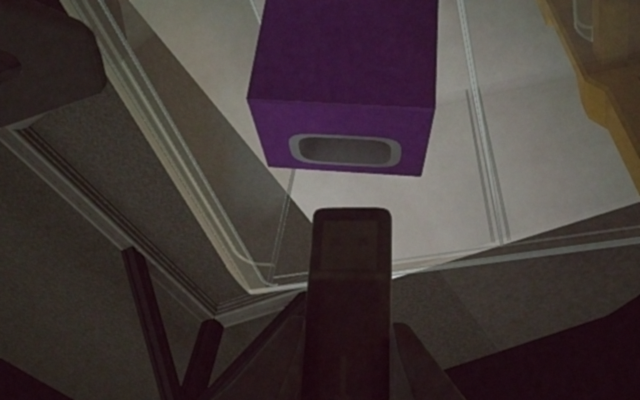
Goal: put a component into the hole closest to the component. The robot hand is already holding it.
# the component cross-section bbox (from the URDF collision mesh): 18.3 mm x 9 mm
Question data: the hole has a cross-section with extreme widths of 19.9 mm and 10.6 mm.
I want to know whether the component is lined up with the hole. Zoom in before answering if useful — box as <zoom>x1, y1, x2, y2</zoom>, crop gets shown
<zoom>170, 40, 530, 400</zoom>
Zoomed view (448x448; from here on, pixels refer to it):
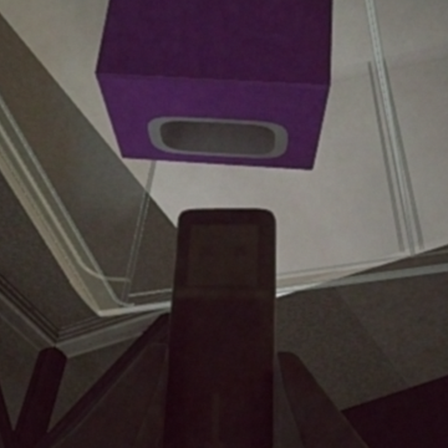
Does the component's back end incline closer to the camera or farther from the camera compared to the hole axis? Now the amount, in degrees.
closer, 3.9 deg
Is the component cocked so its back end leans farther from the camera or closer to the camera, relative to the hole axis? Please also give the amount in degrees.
closer, 3.9 deg
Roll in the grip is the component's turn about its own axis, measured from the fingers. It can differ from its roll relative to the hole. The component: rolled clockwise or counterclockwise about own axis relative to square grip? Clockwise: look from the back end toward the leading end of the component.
counterclockwise
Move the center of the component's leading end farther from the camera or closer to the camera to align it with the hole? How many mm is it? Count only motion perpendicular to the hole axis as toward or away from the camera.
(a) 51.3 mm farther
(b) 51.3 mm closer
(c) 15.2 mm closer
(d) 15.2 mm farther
c
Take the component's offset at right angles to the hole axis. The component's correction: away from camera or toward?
Toward the camera.
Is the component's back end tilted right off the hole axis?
yes
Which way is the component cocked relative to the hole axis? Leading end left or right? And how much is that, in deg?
left, 2.4 deg
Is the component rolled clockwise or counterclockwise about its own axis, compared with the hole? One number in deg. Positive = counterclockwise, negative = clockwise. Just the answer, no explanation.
+3.7
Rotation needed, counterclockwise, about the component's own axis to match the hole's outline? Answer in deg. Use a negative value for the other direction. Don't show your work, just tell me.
-3.7
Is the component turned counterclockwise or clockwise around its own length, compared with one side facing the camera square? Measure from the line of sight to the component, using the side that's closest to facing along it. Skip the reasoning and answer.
counterclockwise
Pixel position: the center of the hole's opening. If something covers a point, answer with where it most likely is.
(217, 138)
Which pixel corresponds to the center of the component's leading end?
(227, 216)
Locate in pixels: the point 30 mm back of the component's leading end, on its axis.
(220, 376)
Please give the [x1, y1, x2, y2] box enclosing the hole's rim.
[159, 121, 275, 154]
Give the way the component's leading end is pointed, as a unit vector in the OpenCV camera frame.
[0.07, -0.88, 0.47]
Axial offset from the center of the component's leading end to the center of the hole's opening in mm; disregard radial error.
7.9 mm
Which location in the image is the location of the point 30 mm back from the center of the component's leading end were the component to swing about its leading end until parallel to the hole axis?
(212, 378)
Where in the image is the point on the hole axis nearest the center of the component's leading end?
(213, 179)
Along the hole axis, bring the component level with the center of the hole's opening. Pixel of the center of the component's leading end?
(230, 178)
